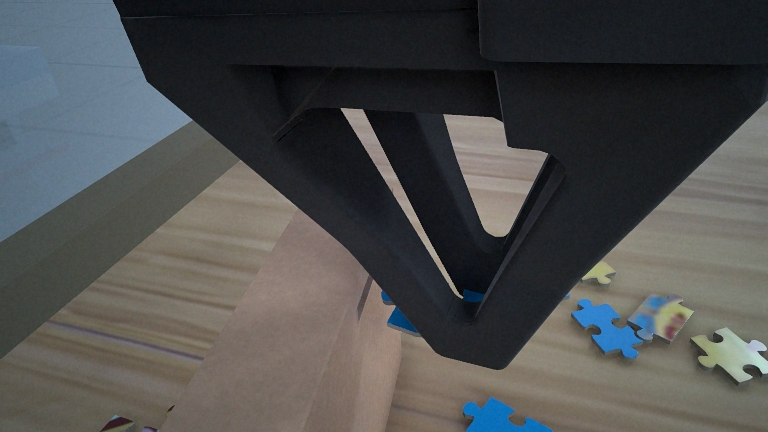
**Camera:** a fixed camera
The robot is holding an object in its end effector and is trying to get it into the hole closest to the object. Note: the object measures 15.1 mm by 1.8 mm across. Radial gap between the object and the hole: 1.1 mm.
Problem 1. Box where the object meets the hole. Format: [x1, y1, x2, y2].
[310, 220, 440, 350]
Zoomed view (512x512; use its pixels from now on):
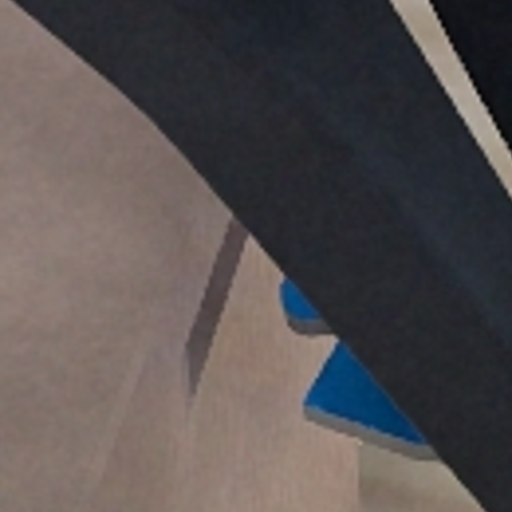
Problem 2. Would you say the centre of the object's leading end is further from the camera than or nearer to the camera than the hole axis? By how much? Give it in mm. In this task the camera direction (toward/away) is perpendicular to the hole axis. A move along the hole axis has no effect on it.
0.2 mm nearer
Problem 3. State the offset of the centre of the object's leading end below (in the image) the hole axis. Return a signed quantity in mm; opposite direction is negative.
0.3
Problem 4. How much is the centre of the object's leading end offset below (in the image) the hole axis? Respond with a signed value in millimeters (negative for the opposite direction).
0.3
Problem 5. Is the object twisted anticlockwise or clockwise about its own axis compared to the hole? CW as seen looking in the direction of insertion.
Anticlockwise
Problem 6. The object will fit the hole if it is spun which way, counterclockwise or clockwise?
clockwise
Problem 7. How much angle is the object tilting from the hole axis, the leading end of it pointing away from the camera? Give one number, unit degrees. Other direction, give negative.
13
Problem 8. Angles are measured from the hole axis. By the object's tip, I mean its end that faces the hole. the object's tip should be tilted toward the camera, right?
yes
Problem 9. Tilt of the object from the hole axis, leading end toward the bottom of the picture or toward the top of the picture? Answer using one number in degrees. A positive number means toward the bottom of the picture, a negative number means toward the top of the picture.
-12
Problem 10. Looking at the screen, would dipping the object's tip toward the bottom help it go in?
Yes
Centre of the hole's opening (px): [223, 271]
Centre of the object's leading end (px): [288, 282]
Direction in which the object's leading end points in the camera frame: [-0.88, -0.23, 0.42]
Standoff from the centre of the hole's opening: 3.9 mm
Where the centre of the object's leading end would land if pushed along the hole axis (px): [222, 276]
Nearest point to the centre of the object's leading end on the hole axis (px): [289, 277]
